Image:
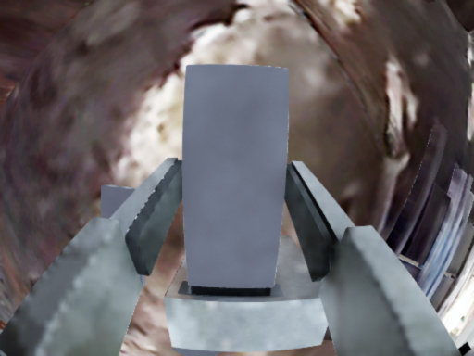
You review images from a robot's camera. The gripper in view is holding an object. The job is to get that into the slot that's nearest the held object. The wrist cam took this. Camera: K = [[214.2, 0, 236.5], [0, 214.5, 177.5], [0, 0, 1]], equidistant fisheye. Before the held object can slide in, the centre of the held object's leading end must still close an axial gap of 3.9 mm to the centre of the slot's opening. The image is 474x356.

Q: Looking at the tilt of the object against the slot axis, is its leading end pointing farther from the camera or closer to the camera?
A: farther
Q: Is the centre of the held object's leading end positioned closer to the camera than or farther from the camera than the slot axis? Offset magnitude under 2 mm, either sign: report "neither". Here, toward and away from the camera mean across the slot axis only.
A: neither
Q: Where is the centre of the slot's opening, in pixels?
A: [230, 290]
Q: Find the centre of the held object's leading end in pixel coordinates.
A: [231, 282]
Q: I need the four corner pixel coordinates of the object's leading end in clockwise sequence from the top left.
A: [191, 274], [271, 276], [274, 288], [187, 286]
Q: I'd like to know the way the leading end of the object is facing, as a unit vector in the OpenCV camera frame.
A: [-0.03, 0.99, 0.17]
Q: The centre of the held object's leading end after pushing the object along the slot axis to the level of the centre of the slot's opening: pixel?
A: [231, 289]
